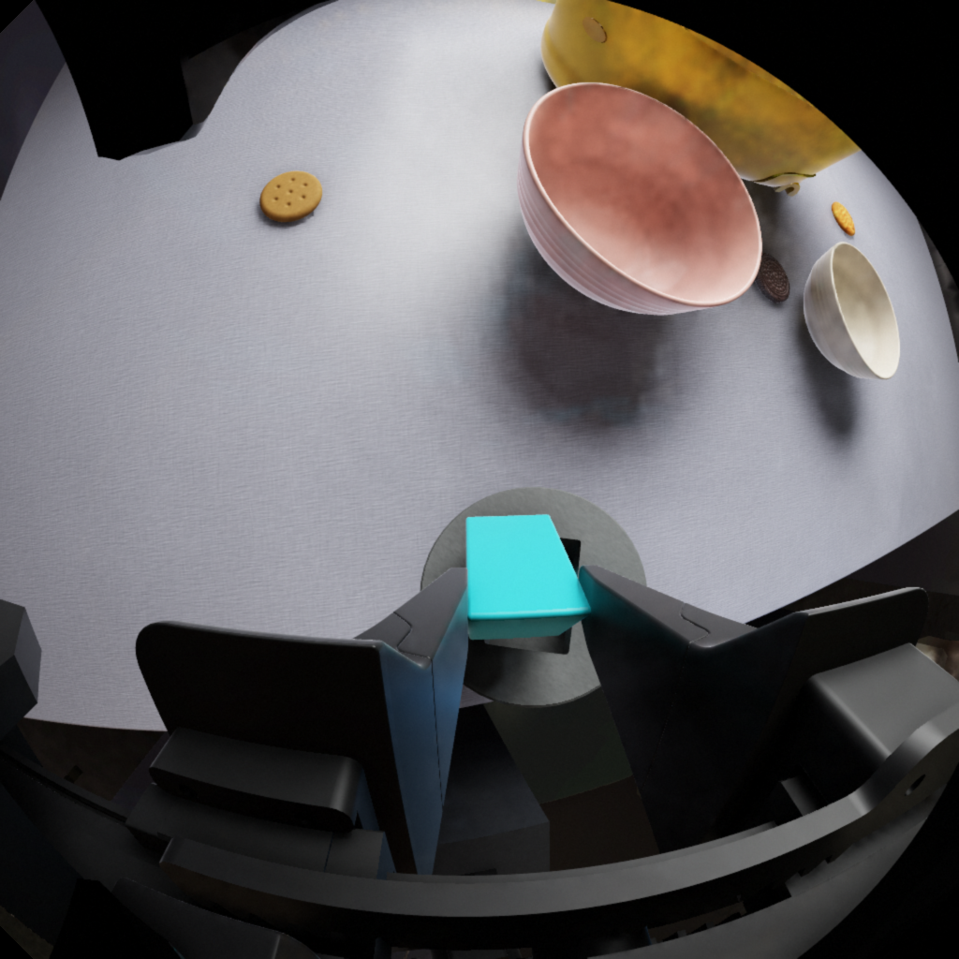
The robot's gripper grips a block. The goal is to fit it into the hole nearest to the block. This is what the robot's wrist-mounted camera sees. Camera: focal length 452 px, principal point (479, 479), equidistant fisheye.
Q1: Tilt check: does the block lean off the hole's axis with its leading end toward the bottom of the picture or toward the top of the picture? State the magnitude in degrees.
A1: down, 0.6°

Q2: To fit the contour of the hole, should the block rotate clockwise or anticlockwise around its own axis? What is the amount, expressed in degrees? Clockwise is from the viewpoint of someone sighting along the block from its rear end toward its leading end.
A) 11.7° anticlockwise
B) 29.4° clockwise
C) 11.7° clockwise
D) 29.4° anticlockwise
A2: C

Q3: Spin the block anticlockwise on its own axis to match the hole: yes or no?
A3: no

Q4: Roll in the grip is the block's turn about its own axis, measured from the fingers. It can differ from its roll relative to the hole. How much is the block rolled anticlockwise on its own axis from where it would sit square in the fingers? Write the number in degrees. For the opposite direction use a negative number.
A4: 1.3

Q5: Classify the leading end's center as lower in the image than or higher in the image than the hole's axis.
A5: higher

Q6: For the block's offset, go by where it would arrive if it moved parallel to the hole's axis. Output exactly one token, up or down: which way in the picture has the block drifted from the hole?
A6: up

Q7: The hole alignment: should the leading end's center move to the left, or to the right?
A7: right

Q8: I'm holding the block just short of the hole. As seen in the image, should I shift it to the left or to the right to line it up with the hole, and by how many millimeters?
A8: To the right, 8.0 mm

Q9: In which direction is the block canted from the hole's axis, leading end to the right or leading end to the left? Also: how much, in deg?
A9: left, 4.8°

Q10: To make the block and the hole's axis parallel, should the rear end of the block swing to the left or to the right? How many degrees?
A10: left, 4.8°
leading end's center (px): (511, 575)
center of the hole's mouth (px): (534, 591)
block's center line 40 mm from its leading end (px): (524, 531)
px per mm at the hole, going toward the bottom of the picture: 2.8
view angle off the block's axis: 16.0°
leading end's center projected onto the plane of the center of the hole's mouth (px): (511, 586)
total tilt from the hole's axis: 4.9°
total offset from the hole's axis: 8.2 mm
